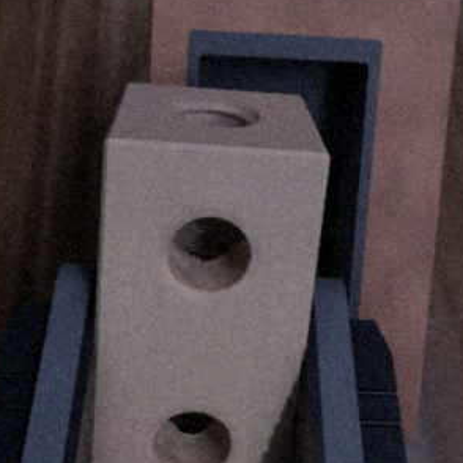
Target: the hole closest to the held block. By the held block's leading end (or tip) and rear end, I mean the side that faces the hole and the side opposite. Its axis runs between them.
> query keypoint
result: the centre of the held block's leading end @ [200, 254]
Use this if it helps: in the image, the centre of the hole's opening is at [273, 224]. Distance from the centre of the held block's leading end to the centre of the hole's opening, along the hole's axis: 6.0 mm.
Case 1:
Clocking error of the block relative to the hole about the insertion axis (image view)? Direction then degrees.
CW 1.5 deg
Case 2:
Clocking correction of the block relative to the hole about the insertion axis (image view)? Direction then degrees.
CCW 1.5 deg
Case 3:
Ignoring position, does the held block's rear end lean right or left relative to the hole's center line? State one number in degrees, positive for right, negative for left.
-0.7
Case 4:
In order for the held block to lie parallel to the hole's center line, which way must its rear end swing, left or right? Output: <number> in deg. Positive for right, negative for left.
0.7
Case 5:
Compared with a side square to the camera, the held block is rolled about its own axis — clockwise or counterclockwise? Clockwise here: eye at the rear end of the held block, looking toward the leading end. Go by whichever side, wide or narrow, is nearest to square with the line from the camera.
clockwise
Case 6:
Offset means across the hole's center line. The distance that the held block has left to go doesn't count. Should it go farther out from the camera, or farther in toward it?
Farther in toward the camera, 1.3 mm.
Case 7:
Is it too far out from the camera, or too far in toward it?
Too far out from the camera, 1.3 mm.
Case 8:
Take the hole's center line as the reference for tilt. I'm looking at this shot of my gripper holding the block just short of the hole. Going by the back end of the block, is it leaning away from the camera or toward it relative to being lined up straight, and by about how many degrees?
Away from the camera, 5.4°
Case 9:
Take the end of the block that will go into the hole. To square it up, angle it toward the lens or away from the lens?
Away from the lens
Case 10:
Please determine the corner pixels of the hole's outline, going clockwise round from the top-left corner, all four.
[199, 53], [369, 62], [342, 382], [182, 378]
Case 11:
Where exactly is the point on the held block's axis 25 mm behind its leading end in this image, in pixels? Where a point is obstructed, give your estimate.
[200, 334]
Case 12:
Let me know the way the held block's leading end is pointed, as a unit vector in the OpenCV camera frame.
[-0.04, -0.25, 0.97]
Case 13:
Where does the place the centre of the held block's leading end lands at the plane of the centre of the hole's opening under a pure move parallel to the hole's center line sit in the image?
[200, 241]
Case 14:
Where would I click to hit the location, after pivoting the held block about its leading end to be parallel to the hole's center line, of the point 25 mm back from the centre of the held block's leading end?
[200, 319]
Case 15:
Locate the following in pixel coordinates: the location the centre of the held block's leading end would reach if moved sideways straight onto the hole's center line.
[276, 236]
